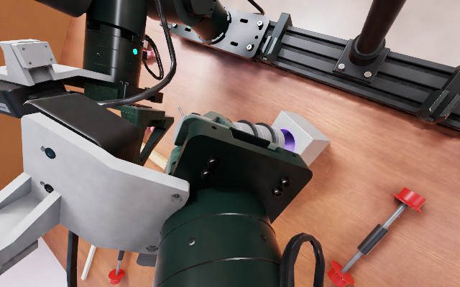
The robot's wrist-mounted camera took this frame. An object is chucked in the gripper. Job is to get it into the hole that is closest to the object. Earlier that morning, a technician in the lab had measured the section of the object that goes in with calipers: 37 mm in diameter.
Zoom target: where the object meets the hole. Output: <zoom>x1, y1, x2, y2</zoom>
<zoom>230, 100, 330, 200</zoom>
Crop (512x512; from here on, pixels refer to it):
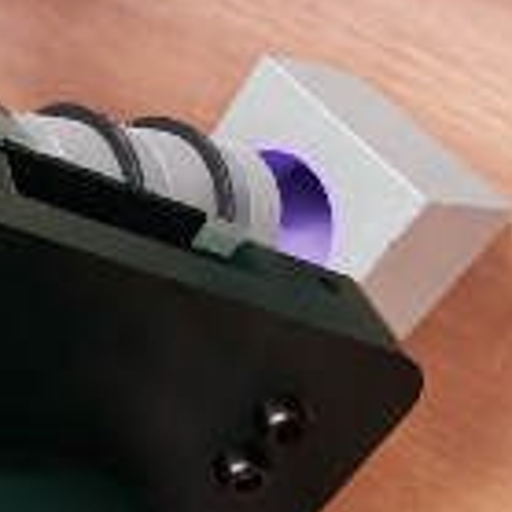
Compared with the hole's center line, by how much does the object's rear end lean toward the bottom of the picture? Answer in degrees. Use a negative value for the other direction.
1
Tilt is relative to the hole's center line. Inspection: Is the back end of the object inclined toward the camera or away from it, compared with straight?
The back end is inclined 8° toward the camera.
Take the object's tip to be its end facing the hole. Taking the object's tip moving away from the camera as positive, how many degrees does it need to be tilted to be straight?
-8°
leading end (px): (216, 211)
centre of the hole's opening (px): (263, 229)
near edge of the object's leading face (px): (281, 214)
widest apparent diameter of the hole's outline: 160 px
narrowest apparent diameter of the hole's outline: 130 px
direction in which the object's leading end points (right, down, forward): [0.71, 0.01, 0.70]
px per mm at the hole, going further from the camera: 3.1
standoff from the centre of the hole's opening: 18.1 mm
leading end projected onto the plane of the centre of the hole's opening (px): (261, 214)
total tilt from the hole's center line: 8°
